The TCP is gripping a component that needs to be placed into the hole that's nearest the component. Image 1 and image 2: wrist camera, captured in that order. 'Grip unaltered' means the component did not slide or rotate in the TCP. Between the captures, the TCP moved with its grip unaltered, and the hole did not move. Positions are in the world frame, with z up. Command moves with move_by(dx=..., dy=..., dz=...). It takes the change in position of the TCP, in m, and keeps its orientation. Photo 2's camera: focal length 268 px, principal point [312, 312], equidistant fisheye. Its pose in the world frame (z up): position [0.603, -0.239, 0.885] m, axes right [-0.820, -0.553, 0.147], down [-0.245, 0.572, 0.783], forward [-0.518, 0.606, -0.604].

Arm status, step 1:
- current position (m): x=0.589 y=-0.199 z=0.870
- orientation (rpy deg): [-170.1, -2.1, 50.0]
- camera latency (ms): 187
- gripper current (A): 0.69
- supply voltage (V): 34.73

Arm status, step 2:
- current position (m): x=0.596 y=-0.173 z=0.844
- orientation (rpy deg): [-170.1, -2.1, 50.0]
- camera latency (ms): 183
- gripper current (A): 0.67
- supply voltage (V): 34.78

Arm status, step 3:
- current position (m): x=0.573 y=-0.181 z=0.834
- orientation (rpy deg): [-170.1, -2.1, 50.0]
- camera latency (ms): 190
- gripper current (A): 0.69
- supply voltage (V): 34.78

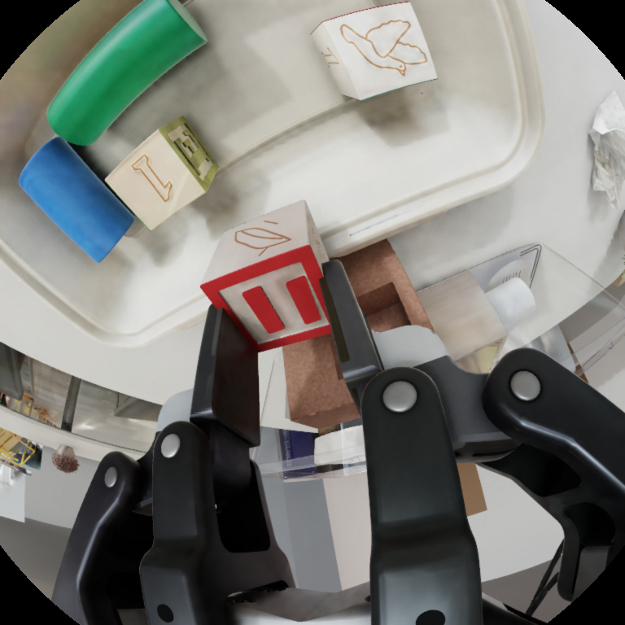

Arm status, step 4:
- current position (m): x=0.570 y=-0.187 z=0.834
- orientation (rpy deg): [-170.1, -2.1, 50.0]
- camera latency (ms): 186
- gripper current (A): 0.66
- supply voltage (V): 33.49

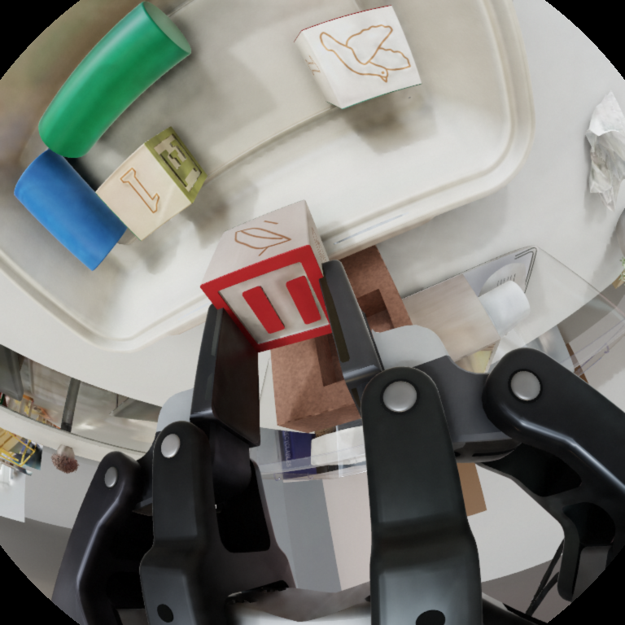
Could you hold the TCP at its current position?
move_by(dx=0.000, dy=0.000, dz=0.000)
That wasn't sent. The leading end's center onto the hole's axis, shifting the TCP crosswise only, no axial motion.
move_by(dx=-0.004, dy=-0.008, dz=-0.001)
